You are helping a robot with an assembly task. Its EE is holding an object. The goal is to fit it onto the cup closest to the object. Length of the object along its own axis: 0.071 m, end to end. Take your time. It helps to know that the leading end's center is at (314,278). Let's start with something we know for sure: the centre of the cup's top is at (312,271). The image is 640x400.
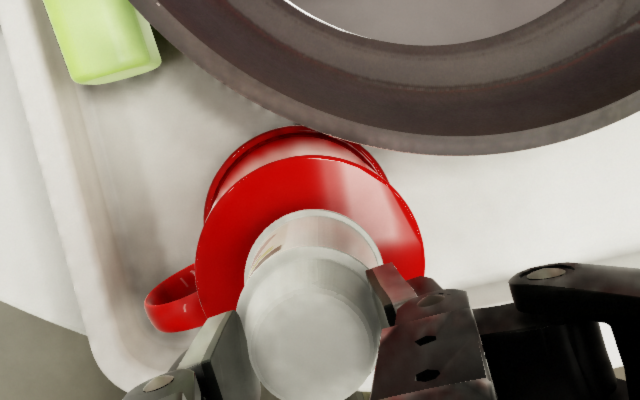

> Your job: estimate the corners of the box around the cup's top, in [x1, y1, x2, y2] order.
[193, 156, 425, 377]

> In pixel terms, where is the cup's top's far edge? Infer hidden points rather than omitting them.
(338,375)

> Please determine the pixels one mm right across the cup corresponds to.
2.9

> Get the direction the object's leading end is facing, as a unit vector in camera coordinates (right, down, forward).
[0.00, -0.09, 1.00]

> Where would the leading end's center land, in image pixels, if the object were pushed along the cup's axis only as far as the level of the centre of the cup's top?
(312,270)

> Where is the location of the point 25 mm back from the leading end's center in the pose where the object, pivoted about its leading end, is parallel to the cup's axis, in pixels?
(321,304)

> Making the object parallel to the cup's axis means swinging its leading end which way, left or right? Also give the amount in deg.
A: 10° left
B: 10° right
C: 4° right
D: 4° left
D

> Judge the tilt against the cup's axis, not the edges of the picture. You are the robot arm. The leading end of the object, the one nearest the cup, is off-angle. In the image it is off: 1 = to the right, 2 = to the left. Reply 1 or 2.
1

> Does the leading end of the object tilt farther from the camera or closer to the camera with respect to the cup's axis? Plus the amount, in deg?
7° farther
